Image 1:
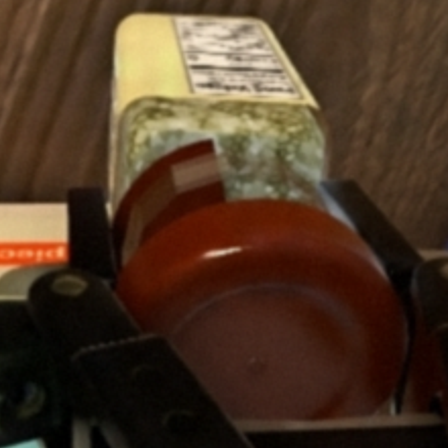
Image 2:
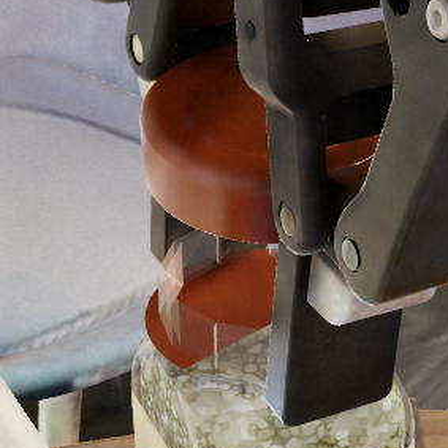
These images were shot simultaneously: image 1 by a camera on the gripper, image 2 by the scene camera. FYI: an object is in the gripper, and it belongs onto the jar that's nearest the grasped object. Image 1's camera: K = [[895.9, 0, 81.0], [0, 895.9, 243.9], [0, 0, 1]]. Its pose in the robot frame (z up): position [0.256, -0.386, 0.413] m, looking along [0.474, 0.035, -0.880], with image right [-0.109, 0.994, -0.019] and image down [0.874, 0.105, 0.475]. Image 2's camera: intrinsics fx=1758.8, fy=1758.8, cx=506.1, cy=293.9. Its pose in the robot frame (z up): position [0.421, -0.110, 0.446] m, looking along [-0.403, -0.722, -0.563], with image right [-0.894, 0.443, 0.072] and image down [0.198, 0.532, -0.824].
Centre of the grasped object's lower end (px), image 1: (242, 320)
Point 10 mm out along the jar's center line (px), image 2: (270, 221)
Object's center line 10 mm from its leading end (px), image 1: (255, 359)
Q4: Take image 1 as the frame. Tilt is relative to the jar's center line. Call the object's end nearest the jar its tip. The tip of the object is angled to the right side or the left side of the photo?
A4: It is angled to the left side.
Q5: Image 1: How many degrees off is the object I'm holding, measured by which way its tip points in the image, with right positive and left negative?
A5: -2.4°
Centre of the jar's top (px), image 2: (270, 269)
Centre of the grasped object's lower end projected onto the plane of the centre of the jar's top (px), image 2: (278, 264)
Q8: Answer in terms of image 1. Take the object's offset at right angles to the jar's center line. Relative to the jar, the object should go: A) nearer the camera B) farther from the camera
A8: B
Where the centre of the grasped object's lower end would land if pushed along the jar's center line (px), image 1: (227, 259)
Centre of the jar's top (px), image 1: (231, 269)
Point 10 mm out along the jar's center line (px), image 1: (238, 298)
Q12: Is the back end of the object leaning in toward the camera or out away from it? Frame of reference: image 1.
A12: away
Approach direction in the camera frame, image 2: [-0.07, 0.82, 0.56]
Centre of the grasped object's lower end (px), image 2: (278, 167)
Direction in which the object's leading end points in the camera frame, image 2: [-0.07, 0.78, 0.62]
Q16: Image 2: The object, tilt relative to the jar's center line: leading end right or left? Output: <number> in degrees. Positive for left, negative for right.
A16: -0.8
